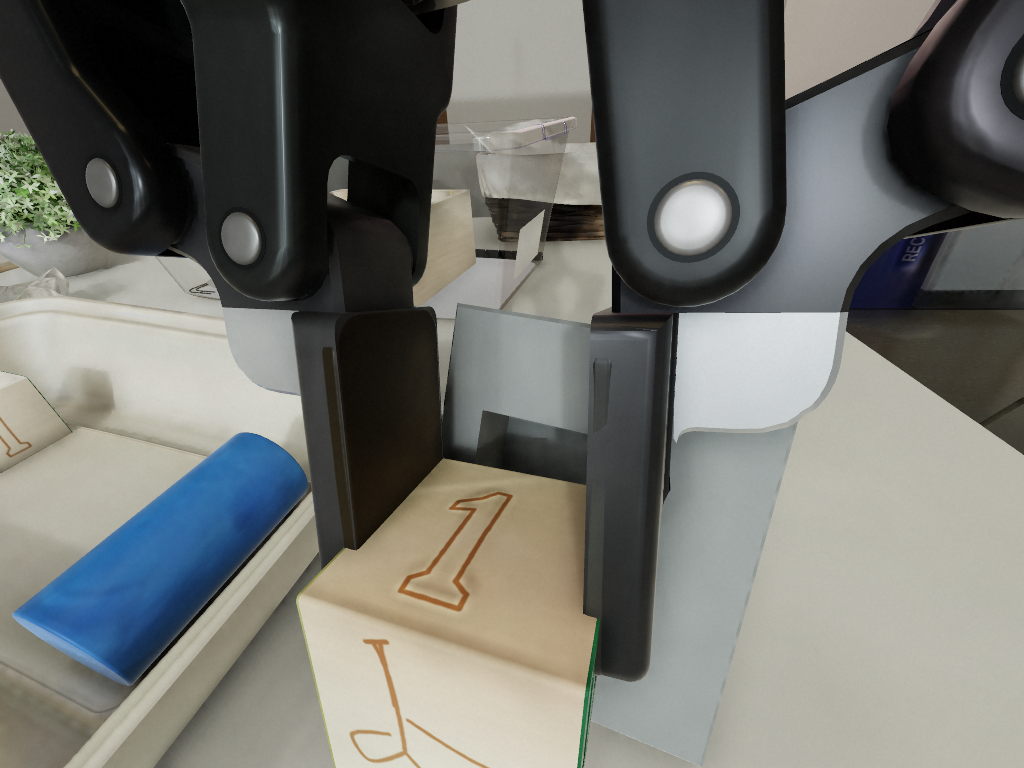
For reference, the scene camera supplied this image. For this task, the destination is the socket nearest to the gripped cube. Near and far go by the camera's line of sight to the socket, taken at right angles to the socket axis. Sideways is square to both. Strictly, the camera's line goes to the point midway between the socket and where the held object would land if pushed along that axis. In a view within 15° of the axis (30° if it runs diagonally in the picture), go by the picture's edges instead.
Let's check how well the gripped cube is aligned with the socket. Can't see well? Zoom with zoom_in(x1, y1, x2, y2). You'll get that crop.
zoom_in(290, 258, 800, 768)
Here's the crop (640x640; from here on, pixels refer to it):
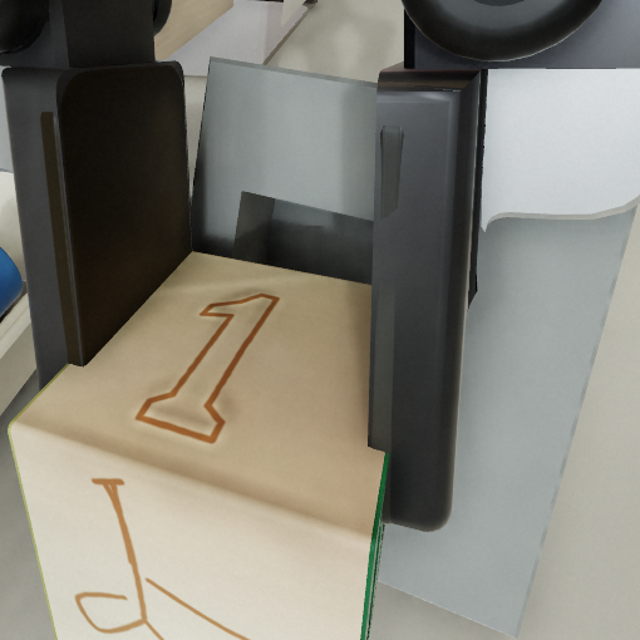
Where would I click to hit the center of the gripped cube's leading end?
[287, 363]
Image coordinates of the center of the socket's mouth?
[328, 321]
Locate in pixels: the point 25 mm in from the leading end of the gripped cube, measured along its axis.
[206, 551]
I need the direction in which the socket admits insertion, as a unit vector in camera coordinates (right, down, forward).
[0.30, -0.11, 0.95]
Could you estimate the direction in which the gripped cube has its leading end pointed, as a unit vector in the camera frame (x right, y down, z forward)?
[0.31, -0.34, 0.89]
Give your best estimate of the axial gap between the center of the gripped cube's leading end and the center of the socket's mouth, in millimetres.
5.3 mm
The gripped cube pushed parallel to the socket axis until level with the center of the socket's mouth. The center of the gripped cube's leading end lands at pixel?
[298, 346]
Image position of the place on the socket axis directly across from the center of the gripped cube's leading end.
[319, 338]
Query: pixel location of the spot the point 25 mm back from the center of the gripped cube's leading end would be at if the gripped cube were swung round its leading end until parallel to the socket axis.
[207, 499]
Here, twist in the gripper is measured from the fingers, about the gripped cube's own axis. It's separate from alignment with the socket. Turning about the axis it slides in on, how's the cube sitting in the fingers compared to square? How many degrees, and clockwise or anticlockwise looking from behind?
3 degrees clockwise
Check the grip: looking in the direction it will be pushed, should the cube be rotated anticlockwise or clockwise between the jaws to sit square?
It should be rotated anticlockwise between the jaws.
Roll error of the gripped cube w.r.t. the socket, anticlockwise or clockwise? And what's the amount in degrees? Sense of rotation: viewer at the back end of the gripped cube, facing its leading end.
Anticlockwise, 4 deg
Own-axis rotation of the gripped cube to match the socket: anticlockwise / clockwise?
Clockwise
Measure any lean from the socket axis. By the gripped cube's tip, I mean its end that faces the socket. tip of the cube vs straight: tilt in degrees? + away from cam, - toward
-12°
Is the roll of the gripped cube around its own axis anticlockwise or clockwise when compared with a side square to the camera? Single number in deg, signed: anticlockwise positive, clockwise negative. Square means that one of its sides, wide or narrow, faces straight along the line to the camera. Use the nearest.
17
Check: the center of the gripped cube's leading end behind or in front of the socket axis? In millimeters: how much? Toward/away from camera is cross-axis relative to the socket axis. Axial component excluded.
Behind, 5.7 mm
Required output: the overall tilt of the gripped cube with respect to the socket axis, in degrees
13 deg
